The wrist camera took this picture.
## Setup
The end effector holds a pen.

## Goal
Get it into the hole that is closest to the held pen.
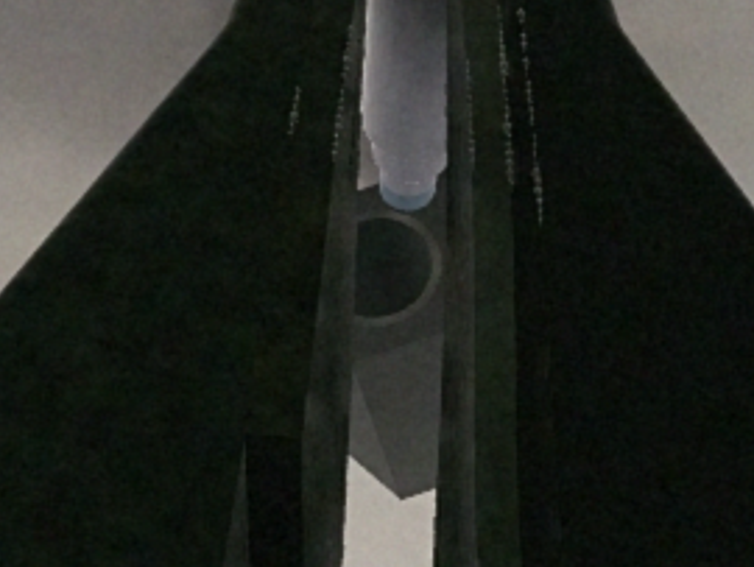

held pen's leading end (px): [404, 207]
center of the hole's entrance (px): [376, 266]
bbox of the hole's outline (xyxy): [321, 217, 432, 317]
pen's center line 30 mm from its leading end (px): [423, 26]
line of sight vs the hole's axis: 28°
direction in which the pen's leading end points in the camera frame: [0.01, 0.55, 0.83]
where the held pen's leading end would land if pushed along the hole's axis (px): [415, 246]
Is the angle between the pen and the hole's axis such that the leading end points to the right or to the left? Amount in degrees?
left, 10°
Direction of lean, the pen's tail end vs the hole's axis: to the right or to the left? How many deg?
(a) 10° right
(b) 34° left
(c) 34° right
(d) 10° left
a
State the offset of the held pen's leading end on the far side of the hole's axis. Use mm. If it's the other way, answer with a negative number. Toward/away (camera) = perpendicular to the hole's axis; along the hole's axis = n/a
1.0
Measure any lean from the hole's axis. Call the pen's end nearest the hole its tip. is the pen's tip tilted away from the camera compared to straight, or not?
yes
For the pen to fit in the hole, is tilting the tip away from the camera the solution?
No
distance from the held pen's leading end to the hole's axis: 4.2 mm
